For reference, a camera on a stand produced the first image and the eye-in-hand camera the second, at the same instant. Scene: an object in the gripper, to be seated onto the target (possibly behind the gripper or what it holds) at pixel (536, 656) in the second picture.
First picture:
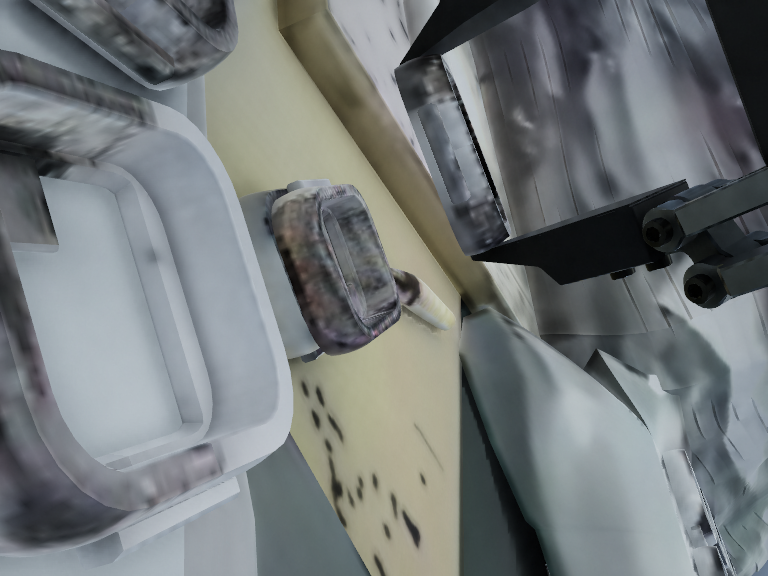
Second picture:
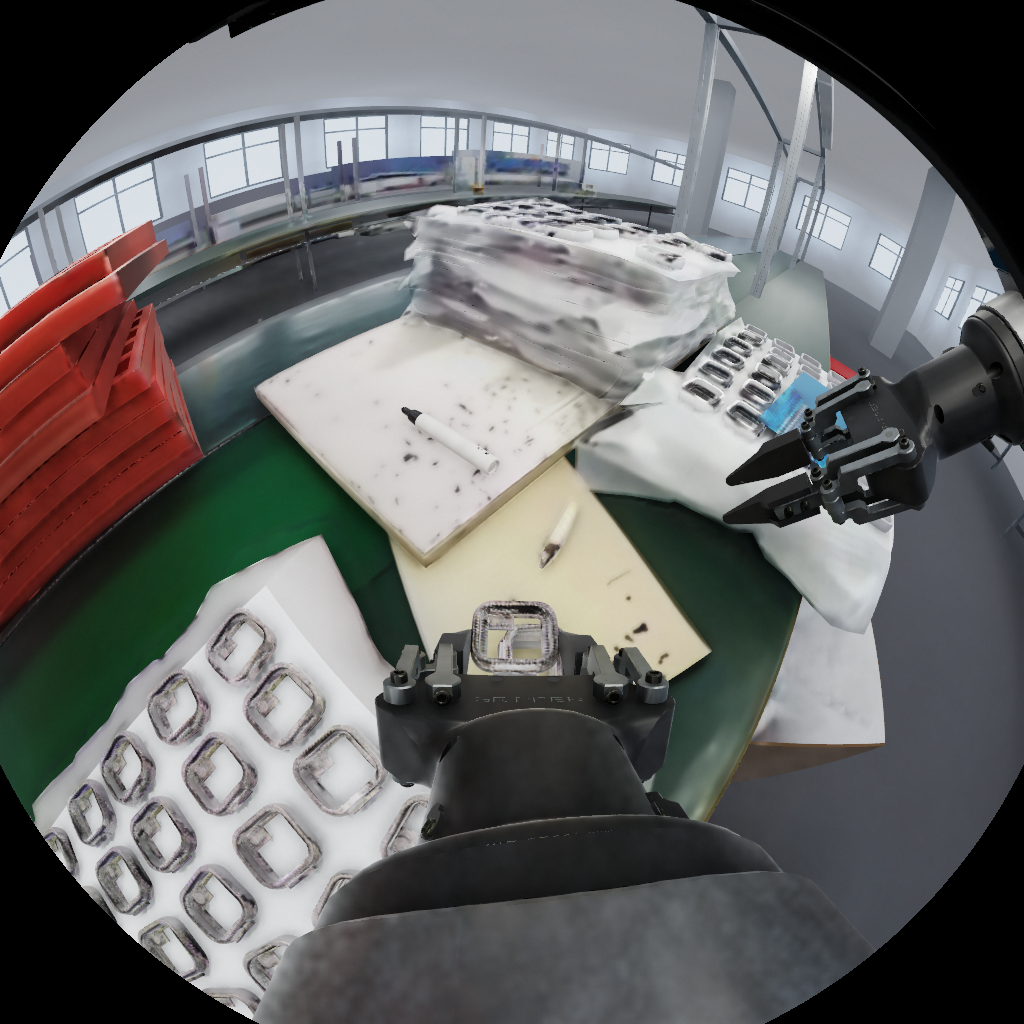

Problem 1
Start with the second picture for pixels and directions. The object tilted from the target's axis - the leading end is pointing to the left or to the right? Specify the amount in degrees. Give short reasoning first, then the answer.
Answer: Leading end at (514, 640)
10 mm back along its center line: (515, 632)
If it were straight, that would be at (515, 633)
The difference has a component of 0.8 px to the left
At about 1.78 px/mm, that's 0.8 / 1.78 = 0.4 mm
Its tail end leans asin(0.4 / 10) = 2° that way, so its leading end points to the right
Final answer: 2 degrees right

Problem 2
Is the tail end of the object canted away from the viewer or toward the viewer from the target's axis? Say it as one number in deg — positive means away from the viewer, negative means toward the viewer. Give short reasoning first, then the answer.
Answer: If it were straight, the object would be seen about 21° from end-on
It's seen about 27° from end-on
Its tail end leans 27 - 21 = 6° away from the viewer, so its leading end points toward the viewer
Final answer: 6
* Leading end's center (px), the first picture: (435, 164)
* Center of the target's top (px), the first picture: (362, 257)
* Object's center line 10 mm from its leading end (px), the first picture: (471, 149)
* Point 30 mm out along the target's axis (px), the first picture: (468, 219)
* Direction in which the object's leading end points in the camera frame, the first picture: [-0.92, 0.35, 0.19]
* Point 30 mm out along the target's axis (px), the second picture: (542, 640)
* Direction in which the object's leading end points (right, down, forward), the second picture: [-0.04, 0.71, 0.70]
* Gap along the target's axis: 26.6 mm
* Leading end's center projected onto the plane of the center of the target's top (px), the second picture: (511, 654)
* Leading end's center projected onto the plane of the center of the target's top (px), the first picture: (342, 199)

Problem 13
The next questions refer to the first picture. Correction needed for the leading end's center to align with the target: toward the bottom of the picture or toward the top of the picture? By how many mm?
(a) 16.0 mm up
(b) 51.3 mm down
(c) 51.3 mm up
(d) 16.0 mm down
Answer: d

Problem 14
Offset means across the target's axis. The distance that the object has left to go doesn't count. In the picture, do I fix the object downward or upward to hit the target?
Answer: Fix it downward in the picture.
